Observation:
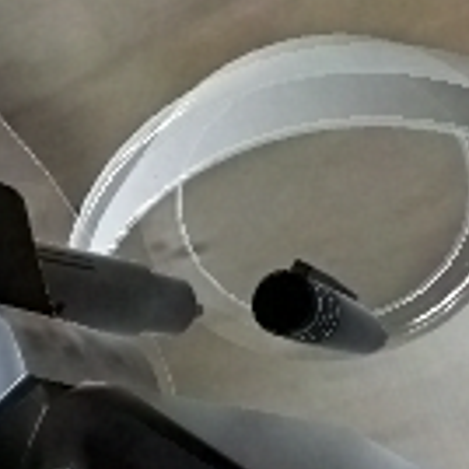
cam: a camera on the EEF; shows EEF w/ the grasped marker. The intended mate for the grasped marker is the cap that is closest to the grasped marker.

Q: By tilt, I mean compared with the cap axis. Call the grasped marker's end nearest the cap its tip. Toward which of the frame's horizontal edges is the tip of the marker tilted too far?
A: Toward the top edge
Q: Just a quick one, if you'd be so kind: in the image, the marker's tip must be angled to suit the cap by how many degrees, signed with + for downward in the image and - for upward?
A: +5°
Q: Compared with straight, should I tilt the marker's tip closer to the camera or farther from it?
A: Farther from the camera.
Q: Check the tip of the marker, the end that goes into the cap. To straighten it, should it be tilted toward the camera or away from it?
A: Away from it
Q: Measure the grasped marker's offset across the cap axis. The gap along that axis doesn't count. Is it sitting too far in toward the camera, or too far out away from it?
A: Too far in toward the camera
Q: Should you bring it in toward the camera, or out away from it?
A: Out away from it
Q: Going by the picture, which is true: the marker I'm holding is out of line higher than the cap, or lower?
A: lower
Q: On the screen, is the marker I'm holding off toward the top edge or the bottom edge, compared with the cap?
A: bottom
